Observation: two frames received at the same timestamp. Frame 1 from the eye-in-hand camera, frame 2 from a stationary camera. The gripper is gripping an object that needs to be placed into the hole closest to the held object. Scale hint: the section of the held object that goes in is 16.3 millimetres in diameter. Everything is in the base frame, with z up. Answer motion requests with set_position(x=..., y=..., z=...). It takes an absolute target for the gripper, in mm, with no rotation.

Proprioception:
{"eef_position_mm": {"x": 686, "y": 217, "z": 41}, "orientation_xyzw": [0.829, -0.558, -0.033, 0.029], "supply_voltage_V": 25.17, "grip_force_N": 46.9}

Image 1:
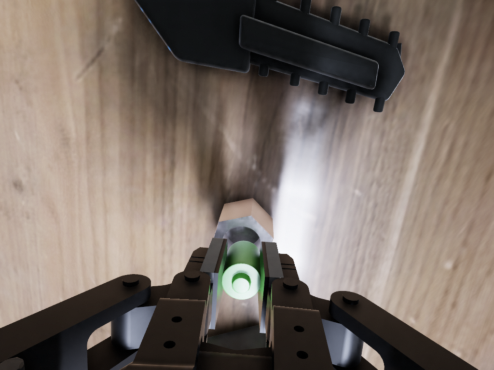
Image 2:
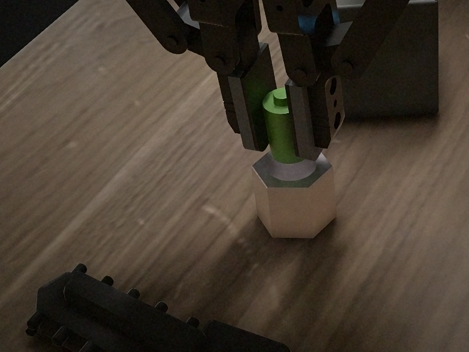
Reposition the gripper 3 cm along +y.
set_position(x=686, y=247, z=41)
